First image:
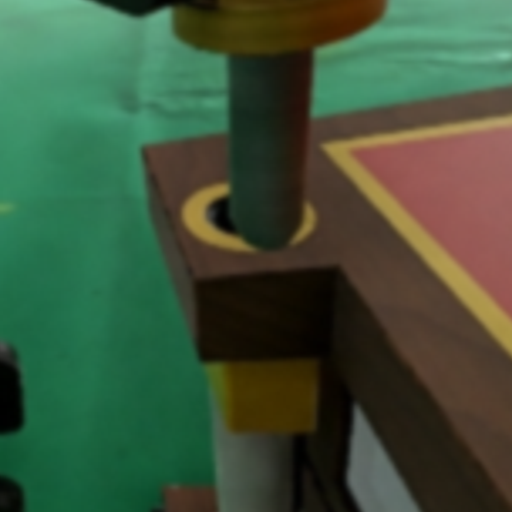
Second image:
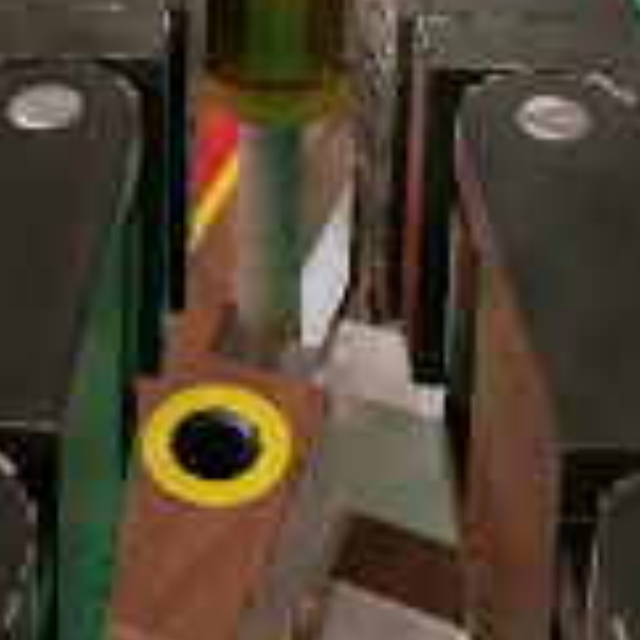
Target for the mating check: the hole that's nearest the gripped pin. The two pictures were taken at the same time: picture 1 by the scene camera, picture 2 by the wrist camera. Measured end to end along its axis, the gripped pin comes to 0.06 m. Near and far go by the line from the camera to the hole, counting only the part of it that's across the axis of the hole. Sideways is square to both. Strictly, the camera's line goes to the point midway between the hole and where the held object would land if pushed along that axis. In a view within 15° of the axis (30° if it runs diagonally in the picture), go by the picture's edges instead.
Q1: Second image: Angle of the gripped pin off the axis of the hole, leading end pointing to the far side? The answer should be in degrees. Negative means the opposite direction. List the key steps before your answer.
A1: If it were straight, the gripped pin would be seen about 51° from end-on
It's seen about 53° from end-on
Its top leans 53 - 51 = 2° to the far side, so its leading end points to the near side
=> -2
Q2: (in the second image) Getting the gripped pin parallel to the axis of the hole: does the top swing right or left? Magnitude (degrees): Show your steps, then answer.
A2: Leading end at (266, 326)
30 mm back along its center line: (274, 26)
If it were straight, that would be at (274, 31)
The difference has a component of 0.8 px right
At about 11.11 px/mm, that's 0.8 / 11.11 = 0.1 mm
Its top leans asin(0.1 / 30) = 0° that way
=> 0 deg
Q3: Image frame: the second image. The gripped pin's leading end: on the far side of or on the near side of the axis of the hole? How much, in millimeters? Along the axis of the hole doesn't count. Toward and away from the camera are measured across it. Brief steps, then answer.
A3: The second image: leading end at (266, 326), hole at (216, 442)
The first image: leading end at (265, 238), hole at (245, 214)
Let g be the gap along the axis, d the offset away from the second image's camera, and s the offset to the right in the second image
s ≈ 4.4 mm
In the second image it looks 9.3 mm out along the axis: 0.73 g + 0.68 d - 0.01 s = 9.3
In the first image it looks -2.5 mm out along the axis: 0.78 g - 0.5 d - 0.36 s = -2.5
Solving: g = 4.5 mm, d = 8.9 mm
=> 8.9 mm to the far side
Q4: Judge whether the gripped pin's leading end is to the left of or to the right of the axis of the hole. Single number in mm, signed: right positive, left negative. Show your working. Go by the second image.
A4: Leading end at (266, 326), hole at (216, 442)
Gap along the axis ≈ 4.6 mm
Pushed straight in, it lands at (265, 368)
Its miss has a component of 47.6 px right
Scale that way ≈ 10.91 px/mm
Offset = 47.6 / 10.91 = 4.4 mm
=> 4.4
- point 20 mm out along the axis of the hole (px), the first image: (240, 61)
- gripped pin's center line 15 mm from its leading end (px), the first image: (268, 112)
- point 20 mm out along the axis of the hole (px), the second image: (219, 240)
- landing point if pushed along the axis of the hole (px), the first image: (265, 272)
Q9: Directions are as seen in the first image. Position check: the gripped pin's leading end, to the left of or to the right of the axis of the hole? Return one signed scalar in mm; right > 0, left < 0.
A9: 1.8
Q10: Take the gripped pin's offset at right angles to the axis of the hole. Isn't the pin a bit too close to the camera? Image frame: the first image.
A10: Yes
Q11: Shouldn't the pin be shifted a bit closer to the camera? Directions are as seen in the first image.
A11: No
